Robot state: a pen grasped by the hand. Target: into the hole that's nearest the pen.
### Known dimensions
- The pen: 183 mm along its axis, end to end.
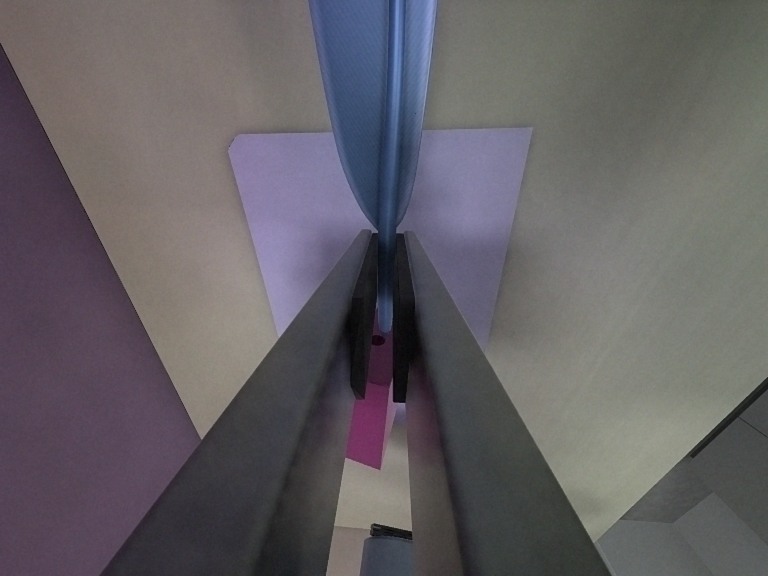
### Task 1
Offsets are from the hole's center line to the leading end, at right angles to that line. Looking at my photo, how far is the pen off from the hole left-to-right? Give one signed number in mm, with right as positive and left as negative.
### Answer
+4.1 mm

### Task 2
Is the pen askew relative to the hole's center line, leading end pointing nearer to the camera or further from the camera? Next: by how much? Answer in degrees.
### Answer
11.8 degrees further

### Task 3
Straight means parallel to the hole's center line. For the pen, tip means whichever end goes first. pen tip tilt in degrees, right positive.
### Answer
3.5

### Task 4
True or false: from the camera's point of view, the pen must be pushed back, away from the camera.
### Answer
True

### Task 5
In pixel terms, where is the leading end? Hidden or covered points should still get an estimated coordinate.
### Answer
(384, 340)

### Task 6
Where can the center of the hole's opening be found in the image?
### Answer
(376, 340)

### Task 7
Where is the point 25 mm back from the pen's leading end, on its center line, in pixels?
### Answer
(384, 303)

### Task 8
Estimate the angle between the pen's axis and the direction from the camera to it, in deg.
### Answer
39.6

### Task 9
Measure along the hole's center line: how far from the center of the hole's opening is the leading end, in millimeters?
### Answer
2.6 mm

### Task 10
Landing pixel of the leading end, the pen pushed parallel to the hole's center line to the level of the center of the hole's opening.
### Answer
(384, 343)

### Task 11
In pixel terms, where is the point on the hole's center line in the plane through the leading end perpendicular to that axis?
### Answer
(377, 336)
